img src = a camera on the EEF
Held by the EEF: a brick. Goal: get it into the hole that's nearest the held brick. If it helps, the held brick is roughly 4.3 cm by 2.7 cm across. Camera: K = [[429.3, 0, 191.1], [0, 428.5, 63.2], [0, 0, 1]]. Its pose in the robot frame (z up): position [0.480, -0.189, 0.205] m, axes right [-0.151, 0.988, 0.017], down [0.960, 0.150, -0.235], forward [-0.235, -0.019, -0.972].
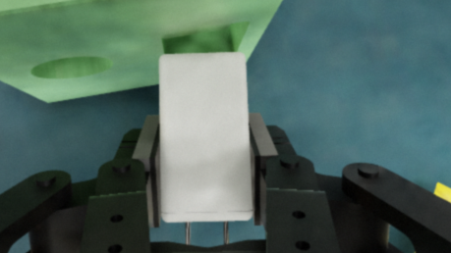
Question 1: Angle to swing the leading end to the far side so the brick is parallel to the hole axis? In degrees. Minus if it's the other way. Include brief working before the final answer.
If it were straight, the brick would be seen about 77° from end-on
It's seen about 81° from end-on
Its back end leans 81 - 77 = 4° to the far side, so its leading end points to the near side
So: 4

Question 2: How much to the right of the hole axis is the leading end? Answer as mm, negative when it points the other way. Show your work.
Leading end at (201, 62), hole at (203, 47)
Gap along the axis ≈ 6.0 mm
Pushed straight in, it lands at (198, 46)
Its miss has a component of 4.1 px left
Scale that way ≈ 2.77 px/mm
Offset = 4.1 / 2.77 = 1.5 mm
So: -1.5

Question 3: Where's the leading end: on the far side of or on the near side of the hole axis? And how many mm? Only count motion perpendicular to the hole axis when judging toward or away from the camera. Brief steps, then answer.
Leading end at (201, 62), hole at (203, 47)
Gap along the axis ≈ 6.0 mm
Pushed straight in, it lands at (198, 46)
Its miss has a component of 1.3 px to the near side
Scale that way ≈ 0.73 px/mm
Offset = 1.3 / 0.73 = 1.8 mm
So: 1.8 mm to the near side

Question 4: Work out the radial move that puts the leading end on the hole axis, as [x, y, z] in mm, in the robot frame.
[-0.5, 1.6, -1.7]

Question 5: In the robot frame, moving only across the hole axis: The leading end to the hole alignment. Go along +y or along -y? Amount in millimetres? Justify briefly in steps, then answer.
Move right ≈ 1.5 mm, along [-0.32, 0.94, 0.09]
Move to the far side ≈ 1.9 mm, along [-0.03, 0.08, -1.00]
y: 1.5 × 0.94 + 1.9 × 0.08 = 1.6 mm
So: 1.6 mm +y

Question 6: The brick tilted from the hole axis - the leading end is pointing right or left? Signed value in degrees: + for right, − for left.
9

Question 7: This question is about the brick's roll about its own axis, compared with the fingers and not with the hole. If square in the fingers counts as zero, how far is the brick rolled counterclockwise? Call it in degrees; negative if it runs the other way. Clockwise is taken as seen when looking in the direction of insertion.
0

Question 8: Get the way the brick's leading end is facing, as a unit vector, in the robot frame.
[-0.98, -0.18, 0.09]

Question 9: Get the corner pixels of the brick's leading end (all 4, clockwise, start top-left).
(158, 53), (245, 50), (234, 69), (168, 71)

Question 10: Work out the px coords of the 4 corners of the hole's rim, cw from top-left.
(160, 35), (250, 20), (234, 56), (166, 67)

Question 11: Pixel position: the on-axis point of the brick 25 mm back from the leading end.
(203, 133)

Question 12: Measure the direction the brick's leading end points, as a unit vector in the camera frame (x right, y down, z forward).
[-0.03, -0.99, 0.15]

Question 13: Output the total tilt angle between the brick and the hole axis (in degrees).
10
